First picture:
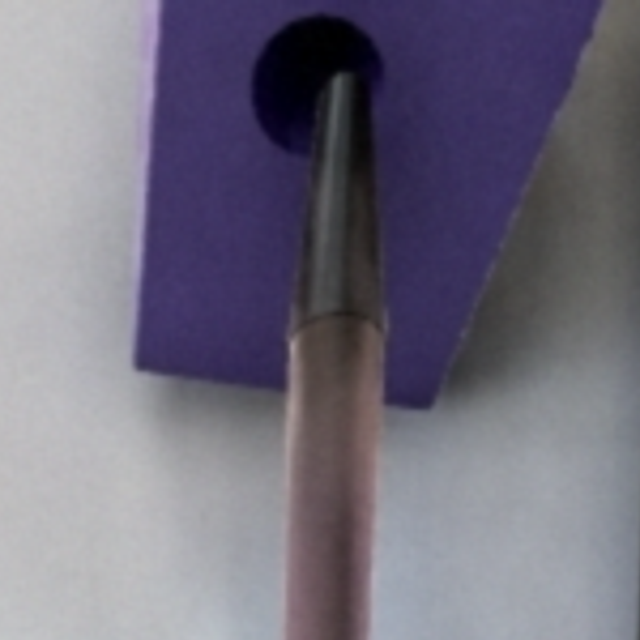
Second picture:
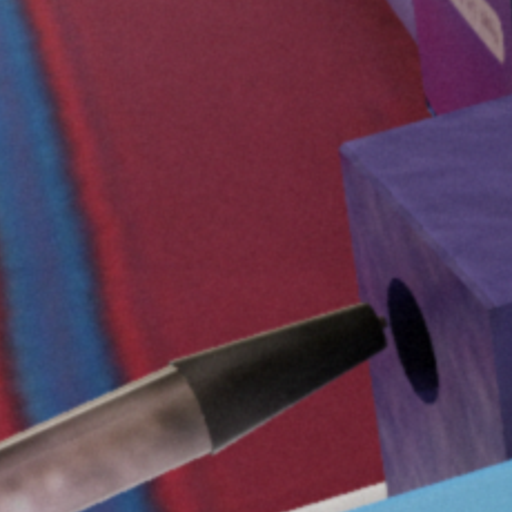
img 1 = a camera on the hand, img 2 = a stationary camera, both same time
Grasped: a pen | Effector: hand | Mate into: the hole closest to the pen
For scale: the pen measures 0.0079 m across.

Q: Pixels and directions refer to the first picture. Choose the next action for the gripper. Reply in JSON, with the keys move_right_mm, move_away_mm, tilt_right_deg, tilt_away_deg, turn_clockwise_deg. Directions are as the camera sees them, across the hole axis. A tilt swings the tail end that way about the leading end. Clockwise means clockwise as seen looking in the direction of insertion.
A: {"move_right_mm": -2.2, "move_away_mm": 3.1, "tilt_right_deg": 0, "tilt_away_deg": -8, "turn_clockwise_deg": 0}
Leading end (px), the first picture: (346, 80)
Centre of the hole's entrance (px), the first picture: (317, 90)
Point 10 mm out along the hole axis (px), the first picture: (312, 229)
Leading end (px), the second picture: (386, 319)
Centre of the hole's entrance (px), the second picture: (412, 341)
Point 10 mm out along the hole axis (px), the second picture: (294, 376)
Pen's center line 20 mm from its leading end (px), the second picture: (156, 424)
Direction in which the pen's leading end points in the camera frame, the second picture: [0.90, -0.41, 0.12]
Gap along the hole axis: 0.24 cm
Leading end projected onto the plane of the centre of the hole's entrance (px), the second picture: (414, 311)
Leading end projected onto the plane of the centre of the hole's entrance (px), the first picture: (347, 45)

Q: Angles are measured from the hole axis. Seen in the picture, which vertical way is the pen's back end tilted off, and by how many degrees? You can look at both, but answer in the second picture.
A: Down, 7.7°

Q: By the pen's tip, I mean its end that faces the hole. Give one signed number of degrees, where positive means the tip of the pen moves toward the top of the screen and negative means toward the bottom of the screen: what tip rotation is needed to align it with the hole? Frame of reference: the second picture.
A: -7.7
